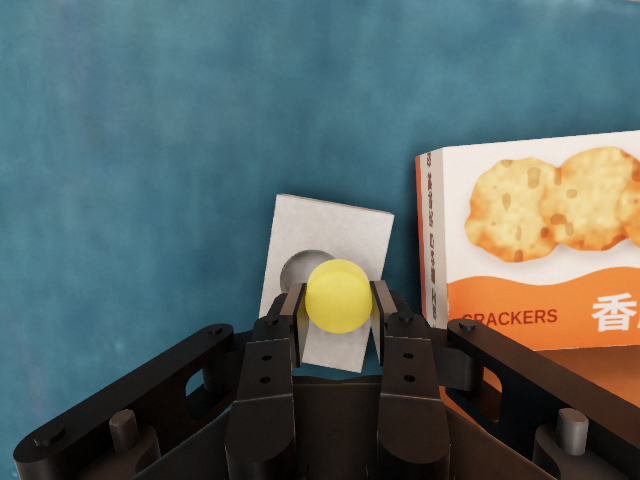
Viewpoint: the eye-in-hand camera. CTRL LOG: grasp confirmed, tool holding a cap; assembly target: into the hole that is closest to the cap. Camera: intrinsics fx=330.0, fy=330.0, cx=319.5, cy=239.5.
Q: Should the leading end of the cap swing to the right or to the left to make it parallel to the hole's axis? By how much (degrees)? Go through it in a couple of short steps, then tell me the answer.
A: Leading end at (338, 288)
10 mm back along its center line: (338, 296)
If it were straight, that would be at (338, 295)
The difference has a component of 0.2 px to the right
At about 2.15 px/mm, that's 0.2 / 2.15 = 0.1 mm
Its tail end leans asin(0.1 / 10) = 1° that way, so its leading end points to the left
Answer: right, 1 degree
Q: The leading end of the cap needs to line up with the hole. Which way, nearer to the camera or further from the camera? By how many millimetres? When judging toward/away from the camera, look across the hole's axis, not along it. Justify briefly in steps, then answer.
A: Leading end at (338, 288), hole at (312, 282)
Gap along the axis ≈ 11.6 mm
Pushed straight in, it lands at (338, 282)
Its miss has a component of 3.0 px nearer to the camera
Scale that way ≈ 1.81 px/mm
Offset = 3.0 / 1.81 = 1.7 mm
Answer: further, 1.7 mm
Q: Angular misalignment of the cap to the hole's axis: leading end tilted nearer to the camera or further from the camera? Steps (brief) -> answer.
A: If it were straight, the cap would be seen about 18° from end-on
It's seen about 22° from end-on
Its tail end leans 22 - 18 = 4° further from the camera, so its leading end points nearer to the camera
Answer: nearer
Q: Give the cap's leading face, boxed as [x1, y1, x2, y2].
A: [307, 259, 369, 317]
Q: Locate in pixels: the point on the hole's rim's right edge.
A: (346, 285)
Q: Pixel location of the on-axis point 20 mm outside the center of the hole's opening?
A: (309, 294)
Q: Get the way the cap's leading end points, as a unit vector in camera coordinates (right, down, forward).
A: [0.04, -0.23, 0.97]
